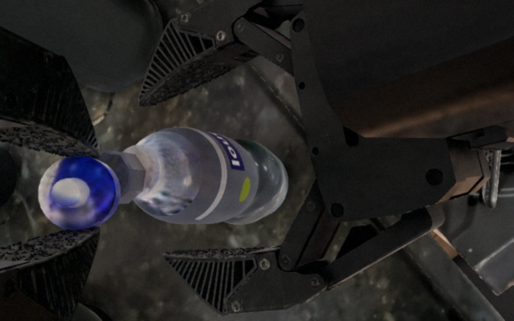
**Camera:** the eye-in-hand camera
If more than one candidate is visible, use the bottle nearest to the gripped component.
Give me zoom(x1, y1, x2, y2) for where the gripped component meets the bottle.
zoom(0, 80, 180, 260)
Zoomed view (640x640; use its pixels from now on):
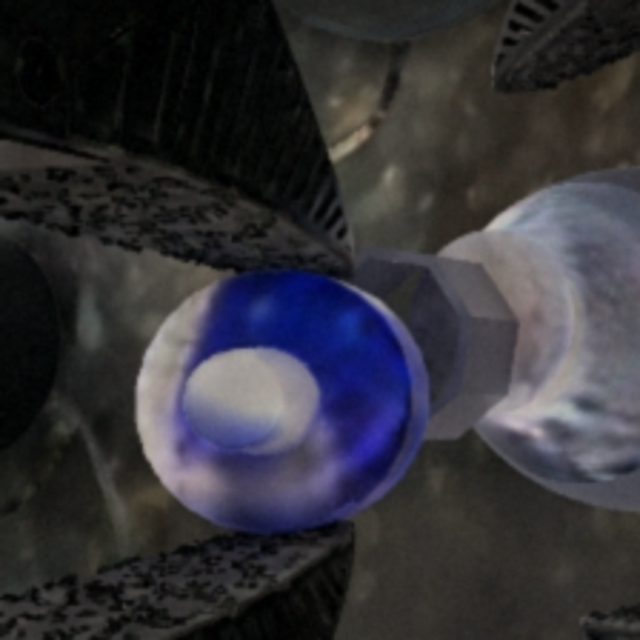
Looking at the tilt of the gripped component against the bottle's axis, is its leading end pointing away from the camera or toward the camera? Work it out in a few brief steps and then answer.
Leading end at (303, 400)
30 mm back along its center line: (235, 399)
If it were straight, that would be at (122, 398)
The difference has a component of 96.5 px toward the camera
At about 8.16 px/mm, that's 96.5 / 8.16 = 11.8 mm
Its tail end leans asin(11.8 / 30) = 23° that way, so its leading end points away from the camera
Answer: Away
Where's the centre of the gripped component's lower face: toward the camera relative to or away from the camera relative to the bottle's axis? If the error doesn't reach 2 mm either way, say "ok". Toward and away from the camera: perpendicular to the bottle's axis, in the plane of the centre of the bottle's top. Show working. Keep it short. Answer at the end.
Leading end at (303, 400), bottle at (385, 341)
Gap along the axis ≈ 7.9 mm
Pushed straight on, it lands at (342, 401)
Its miss has a component of 38.9 px away from the camera
Scale that way ≈ 7.01 px/mm
Offset = 38.9 / 7.01 = 5.5 mm
Answer: Away
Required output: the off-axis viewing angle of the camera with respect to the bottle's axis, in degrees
33°
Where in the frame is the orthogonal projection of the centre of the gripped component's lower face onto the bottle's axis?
(347, 338)
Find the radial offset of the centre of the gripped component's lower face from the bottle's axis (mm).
9.4 mm
